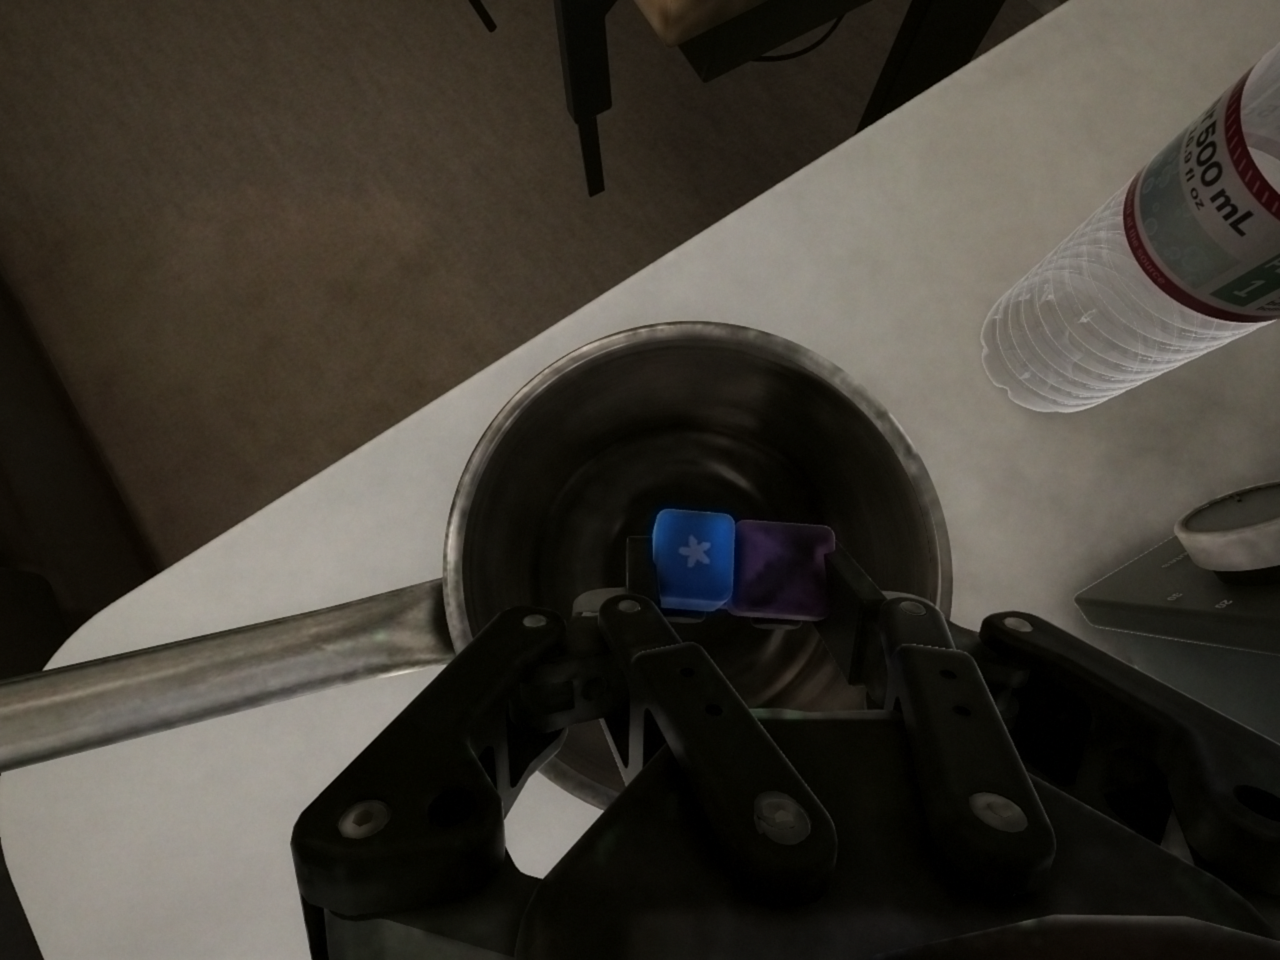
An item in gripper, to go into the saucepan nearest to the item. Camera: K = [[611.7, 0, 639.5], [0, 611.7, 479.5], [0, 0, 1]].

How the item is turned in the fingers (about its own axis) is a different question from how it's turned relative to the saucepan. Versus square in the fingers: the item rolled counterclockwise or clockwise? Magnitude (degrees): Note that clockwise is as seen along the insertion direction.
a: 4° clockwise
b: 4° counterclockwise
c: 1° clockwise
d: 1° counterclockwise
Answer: a
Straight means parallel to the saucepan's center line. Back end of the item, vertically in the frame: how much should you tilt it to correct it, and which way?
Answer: 9°, down
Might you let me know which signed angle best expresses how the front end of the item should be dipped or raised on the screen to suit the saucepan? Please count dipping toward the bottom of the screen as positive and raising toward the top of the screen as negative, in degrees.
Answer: -9°
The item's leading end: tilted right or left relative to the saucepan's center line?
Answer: left
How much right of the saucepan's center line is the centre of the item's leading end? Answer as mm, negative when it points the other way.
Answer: 8
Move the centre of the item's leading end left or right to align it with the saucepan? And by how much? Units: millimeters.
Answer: left, 8 mm
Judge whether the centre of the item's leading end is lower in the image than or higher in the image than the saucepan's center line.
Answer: lower
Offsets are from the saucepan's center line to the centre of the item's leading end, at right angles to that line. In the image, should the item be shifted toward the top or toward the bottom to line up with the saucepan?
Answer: Toward the top
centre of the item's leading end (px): (724, 581)
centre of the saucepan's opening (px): (695, 554)
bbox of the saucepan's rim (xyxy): [456, 333, 936, 813]
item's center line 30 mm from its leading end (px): (745, 558)
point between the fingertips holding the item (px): (727, 569)
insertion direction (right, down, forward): [0.02, 0.21, 0.98]
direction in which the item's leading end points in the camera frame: [-0.05, 0.35, 0.93]
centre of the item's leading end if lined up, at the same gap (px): (696, 553)
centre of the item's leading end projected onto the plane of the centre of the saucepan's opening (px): (723, 582)
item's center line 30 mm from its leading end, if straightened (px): (738, 576)
